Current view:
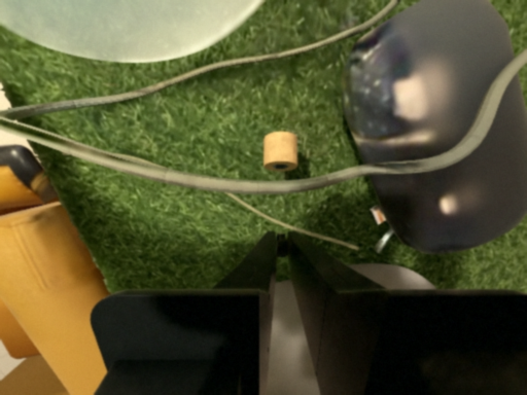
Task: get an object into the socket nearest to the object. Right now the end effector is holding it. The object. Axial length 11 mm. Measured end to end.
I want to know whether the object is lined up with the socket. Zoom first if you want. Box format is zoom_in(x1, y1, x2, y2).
zoom_in(170, 100, 340, 270)
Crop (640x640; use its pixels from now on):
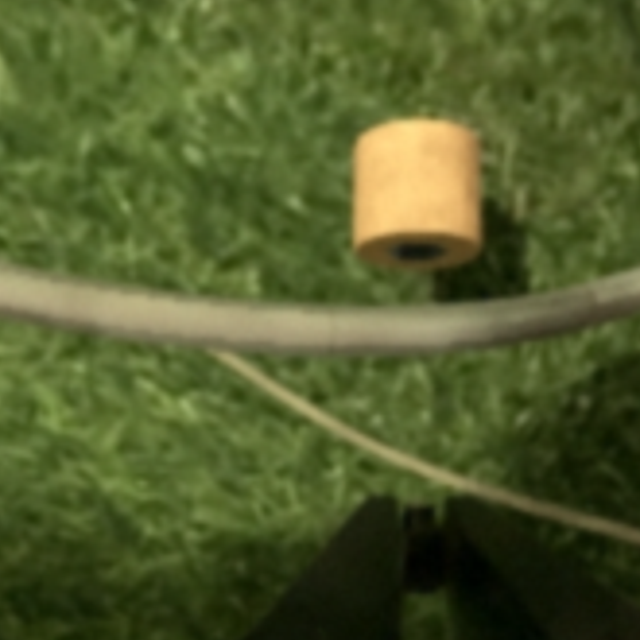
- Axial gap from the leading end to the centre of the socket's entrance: 37 mm
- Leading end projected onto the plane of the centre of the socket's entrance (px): (420, 243)
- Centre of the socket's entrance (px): (417, 252)
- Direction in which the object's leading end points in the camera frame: [0.01, -0.99, -0.12]
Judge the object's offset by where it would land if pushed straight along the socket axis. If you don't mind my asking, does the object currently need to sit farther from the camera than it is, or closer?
farther
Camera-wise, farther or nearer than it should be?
Nearer
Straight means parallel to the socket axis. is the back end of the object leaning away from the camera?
yes
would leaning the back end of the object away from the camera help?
no
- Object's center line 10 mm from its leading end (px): (418, 573)
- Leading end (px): (419, 503)
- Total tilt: 15°
